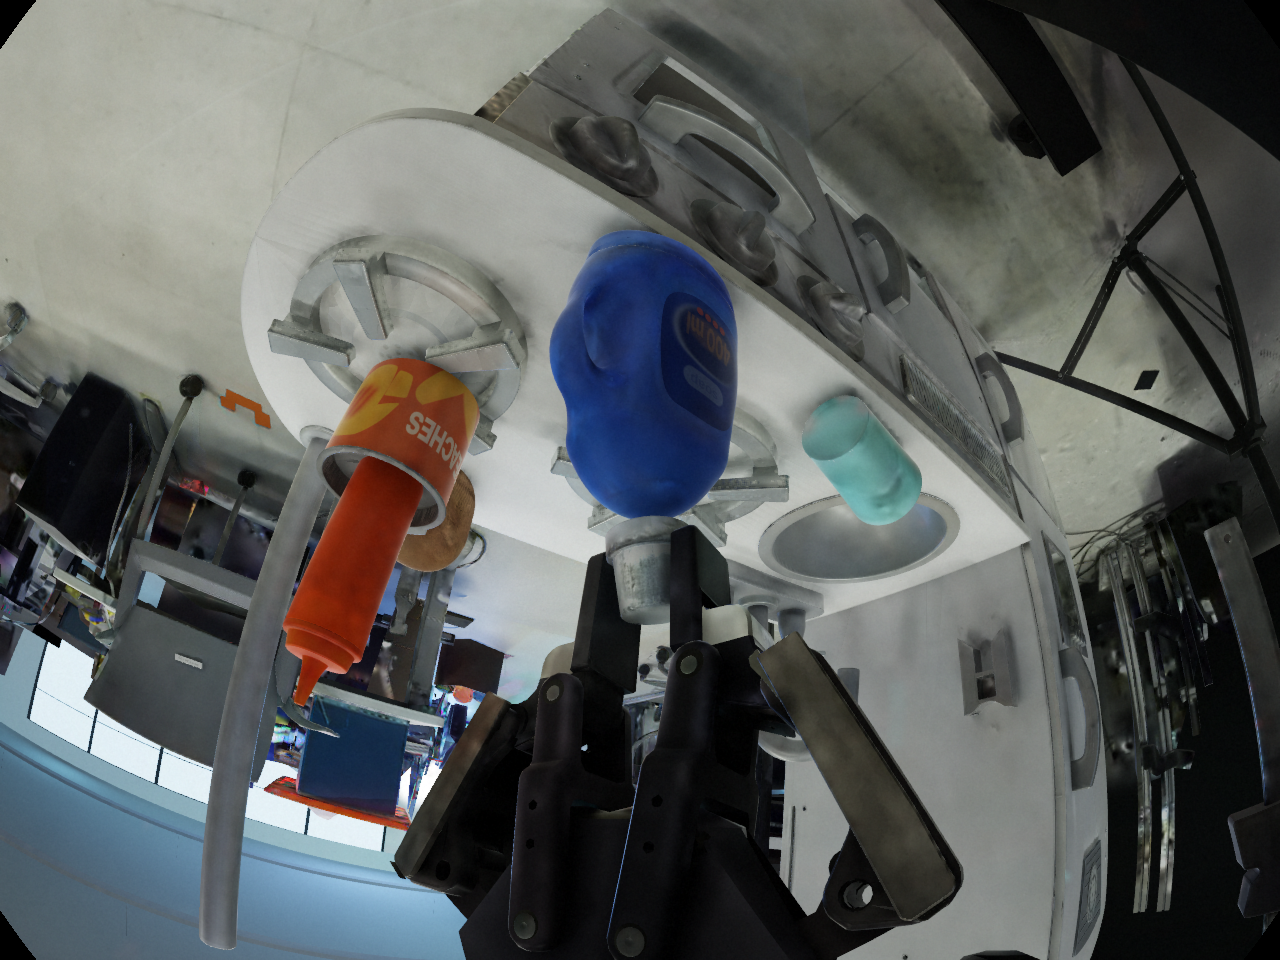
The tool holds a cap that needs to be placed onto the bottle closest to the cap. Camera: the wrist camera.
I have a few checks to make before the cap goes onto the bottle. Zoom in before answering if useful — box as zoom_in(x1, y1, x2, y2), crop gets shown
zoom_in(570, 450, 760, 640)
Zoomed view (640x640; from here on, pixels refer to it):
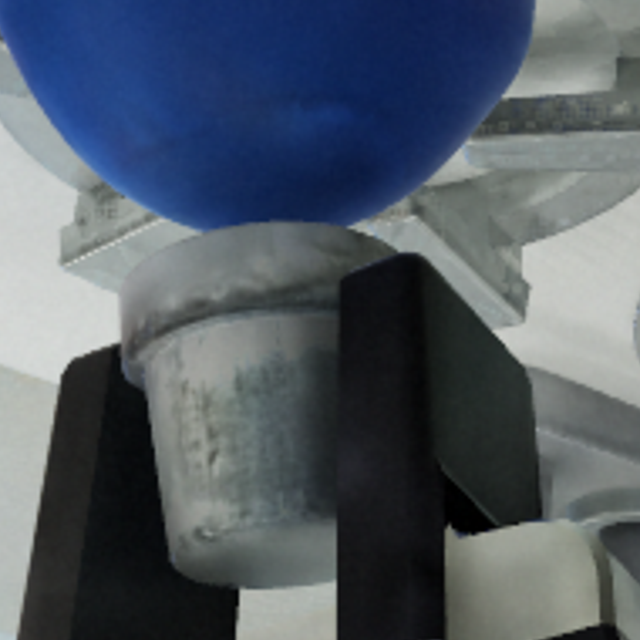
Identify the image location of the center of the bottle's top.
(215,196)
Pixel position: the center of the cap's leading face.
(265,288)
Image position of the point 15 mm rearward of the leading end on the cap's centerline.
(279,450)
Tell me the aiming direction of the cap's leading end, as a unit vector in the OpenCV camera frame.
[-0.07, -0.85, 0.53]
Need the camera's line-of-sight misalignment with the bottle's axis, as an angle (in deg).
61
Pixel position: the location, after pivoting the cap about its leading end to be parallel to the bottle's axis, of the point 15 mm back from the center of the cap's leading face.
(251,450)
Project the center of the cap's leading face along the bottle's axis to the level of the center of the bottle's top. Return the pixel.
(271,217)
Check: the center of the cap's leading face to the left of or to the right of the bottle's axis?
Right
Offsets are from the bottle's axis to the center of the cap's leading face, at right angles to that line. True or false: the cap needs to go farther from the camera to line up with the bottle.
False
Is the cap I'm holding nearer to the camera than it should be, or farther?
It's farther than it should be.
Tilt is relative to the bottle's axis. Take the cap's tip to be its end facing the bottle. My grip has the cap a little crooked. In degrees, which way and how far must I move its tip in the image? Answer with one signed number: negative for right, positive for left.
-9°
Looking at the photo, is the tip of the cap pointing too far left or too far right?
It's pointing too far left.
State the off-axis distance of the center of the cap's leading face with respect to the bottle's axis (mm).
5.8
